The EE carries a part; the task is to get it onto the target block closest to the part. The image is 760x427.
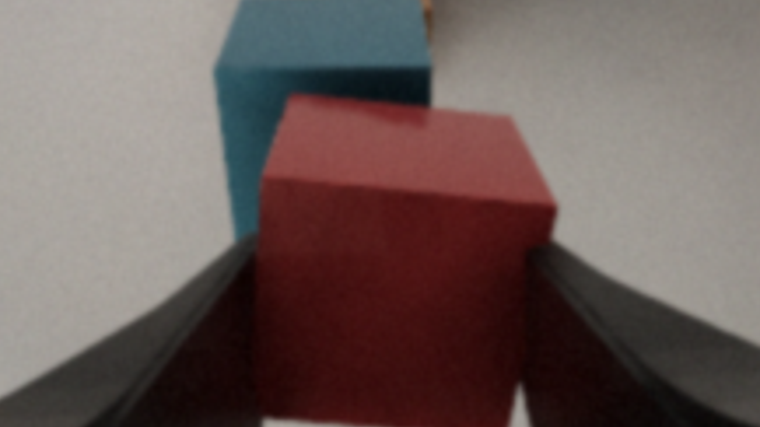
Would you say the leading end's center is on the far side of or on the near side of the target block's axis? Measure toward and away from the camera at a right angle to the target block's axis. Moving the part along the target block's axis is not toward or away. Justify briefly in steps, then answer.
Leading end at (388, 205), target block at (326, 162)
Gap along the axis ≈ 9.2 mm
Pushed straight on, it lands at (387, 179)
Its miss has a component of 15.7 px to the far side
Scale that way ≈ 4.35 px/mm
Offset = 15.7 / 4.35 = 3.6 mm
Answer: far side
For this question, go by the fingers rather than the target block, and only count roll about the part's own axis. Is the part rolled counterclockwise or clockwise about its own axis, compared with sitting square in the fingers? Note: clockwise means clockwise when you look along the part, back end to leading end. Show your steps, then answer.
Across its leading end, its midline runs from (283, 195) to (493, 215)
Square in the fingers, that would run from (283, 212) to (494, 198)
So it's rolled about 10° clockwise
Answer: clockwise
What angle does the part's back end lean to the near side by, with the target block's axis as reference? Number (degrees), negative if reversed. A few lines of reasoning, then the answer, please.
Leading end at (388, 205)
30 mm back along its center line: (392, 285)
If it were straight, that would be at (393, 312)
The difference has a component of 25.2 px to the near side
At about 4.93 px/mm, that's 25.2 / 4.93 = 5.1 mm
Its back end leans asin(5.1 / 30) = 10° that way, so its leading end points to the far side
Answer: 10
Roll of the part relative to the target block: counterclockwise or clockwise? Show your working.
Across its leading end, its midline runs from (283, 195) to (493, 215)
Matched to the target block, that would run from (283, 206) to (494, 205)
So it's rolled about 6° clockwise
Answer: clockwise
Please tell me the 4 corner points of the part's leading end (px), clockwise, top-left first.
(289, 92), (512, 115), (476, 306), (277, 287)
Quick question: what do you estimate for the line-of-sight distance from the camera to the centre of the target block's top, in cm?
15.5 cm
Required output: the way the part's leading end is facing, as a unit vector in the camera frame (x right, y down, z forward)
[0.00, -0.41, 0.91]
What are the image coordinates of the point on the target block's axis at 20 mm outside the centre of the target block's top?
(321, 221)
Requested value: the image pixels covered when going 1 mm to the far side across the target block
4.4
